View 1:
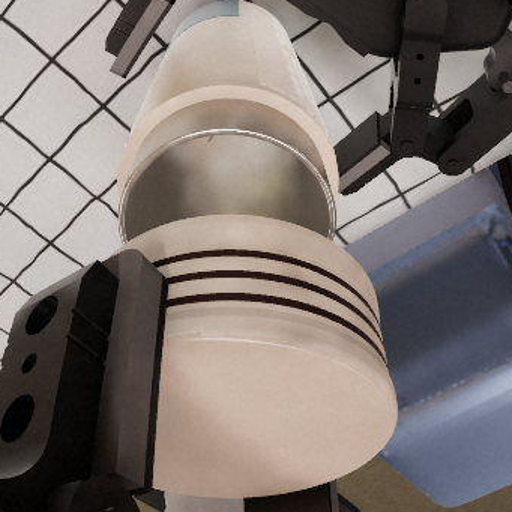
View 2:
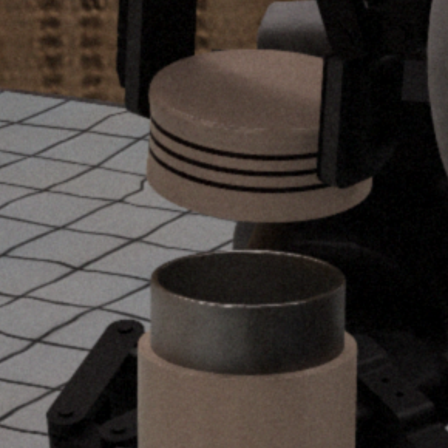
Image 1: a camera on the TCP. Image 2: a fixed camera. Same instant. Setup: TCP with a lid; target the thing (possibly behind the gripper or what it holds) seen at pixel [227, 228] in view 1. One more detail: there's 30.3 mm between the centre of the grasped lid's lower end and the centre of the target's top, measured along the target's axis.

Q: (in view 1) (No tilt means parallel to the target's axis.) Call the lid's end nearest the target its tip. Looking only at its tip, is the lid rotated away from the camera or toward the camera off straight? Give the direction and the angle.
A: Toward the camera, 7°
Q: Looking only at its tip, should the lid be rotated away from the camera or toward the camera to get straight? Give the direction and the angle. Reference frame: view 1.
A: Away from the camera, 7°
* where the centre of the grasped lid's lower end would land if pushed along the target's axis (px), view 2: [258, 281]
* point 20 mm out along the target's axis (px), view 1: [226, 278]
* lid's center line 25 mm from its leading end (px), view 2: [263, 94]
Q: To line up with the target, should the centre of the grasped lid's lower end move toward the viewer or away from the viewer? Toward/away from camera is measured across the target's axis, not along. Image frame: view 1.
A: toward
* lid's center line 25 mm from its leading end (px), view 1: [230, 432]
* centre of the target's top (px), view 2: [248, 276]
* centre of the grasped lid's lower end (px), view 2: [258, 177]
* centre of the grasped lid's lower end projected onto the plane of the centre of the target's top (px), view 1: [230, 246]
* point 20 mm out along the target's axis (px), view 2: [248, 208]
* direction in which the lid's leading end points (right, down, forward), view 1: [-0.02, -0.84, 0.54]
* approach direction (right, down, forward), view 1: [-0.03, -0.77, 0.64]
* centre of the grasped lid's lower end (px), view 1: [230, 328]
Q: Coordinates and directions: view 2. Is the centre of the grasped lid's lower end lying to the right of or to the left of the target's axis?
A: right
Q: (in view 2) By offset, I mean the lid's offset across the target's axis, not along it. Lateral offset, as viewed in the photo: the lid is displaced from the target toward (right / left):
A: Right
